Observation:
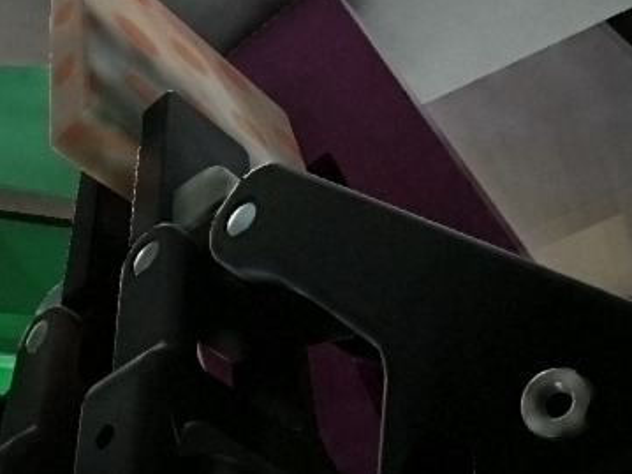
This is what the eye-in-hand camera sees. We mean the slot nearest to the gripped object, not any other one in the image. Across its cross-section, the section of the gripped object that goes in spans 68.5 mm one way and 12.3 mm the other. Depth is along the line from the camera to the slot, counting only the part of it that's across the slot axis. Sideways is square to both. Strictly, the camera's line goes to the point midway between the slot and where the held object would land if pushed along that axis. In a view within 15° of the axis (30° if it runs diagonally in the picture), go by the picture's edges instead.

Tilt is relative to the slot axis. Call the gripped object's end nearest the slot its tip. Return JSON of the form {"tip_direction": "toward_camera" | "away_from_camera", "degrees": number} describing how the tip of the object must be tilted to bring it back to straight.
{"tip_direction": "away_from_camera", "degrees": 5.5}

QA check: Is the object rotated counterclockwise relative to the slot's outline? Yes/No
No

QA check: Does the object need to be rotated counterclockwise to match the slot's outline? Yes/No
Yes

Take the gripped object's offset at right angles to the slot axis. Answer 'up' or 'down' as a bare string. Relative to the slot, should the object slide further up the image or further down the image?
down

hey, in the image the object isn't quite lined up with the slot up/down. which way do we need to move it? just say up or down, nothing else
down

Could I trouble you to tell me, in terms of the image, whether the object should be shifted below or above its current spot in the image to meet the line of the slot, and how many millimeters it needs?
Below, 2.7 mm

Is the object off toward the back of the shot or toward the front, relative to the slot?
Toward the back

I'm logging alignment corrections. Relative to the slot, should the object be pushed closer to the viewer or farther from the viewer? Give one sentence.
It should be pushed closer to the viewer.

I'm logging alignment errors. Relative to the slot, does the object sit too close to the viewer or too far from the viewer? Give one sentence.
It sits too far from the viewer.
